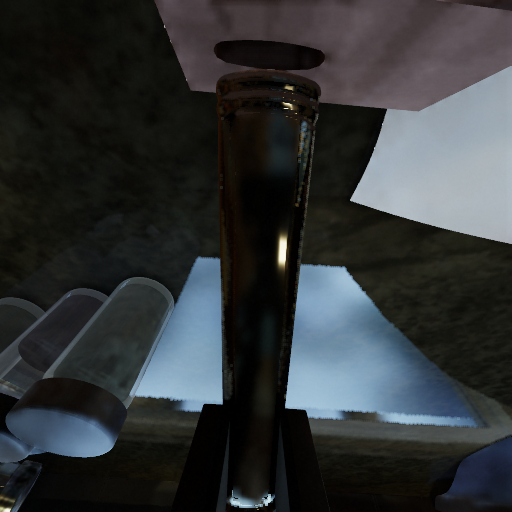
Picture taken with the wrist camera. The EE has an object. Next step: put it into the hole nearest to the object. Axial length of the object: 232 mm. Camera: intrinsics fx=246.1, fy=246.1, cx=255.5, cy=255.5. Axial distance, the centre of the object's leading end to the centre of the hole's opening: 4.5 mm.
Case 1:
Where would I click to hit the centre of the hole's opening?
(269, 56)

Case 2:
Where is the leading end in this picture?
(269, 76)

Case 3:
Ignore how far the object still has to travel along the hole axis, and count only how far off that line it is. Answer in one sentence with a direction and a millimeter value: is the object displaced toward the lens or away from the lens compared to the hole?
It is displaced 1.7 mm toward the lens.

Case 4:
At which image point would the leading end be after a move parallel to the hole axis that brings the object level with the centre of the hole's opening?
(270, 51)

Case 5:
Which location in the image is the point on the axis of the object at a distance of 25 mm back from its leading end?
(263, 203)

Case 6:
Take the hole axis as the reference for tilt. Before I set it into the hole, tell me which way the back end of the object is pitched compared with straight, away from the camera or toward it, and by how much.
Toward the camera by 4°

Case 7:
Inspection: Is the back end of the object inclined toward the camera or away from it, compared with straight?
The back end is inclined 4° toward the camera.

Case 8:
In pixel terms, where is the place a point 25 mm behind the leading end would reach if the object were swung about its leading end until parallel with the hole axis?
(262, 203)
